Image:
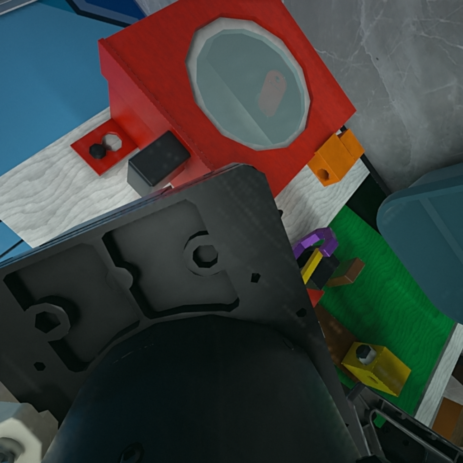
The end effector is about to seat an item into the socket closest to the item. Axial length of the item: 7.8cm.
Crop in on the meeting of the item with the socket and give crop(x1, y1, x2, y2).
crop(250, 140, 350, 240)
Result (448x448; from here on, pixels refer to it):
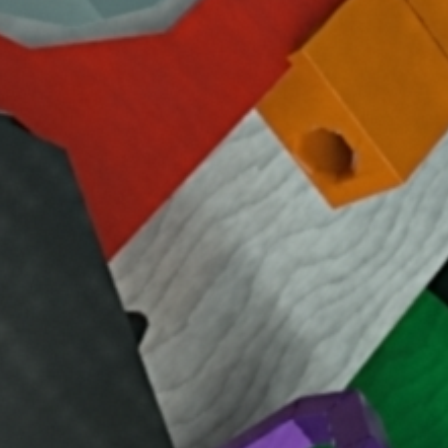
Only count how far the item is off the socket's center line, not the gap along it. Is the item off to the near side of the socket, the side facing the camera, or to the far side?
near
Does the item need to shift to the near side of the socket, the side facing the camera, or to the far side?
far
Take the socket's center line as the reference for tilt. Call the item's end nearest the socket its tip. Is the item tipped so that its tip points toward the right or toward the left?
Its tip points toward the right.
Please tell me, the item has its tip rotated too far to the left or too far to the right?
Too far to the right.
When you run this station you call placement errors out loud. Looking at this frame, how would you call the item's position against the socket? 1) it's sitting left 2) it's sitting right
1
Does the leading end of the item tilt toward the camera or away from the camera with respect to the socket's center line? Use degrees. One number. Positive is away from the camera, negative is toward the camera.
7
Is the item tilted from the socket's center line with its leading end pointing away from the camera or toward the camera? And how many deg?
away, 7°
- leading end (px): (142, 319)
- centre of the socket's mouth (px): (324, 155)
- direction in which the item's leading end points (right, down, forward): [0.77, -0.48, 0.42]
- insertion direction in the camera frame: [0.65, -0.68, 0.33]
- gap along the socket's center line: 46.9 mm
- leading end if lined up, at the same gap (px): (160, 340)
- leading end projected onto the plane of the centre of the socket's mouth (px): (308, 135)
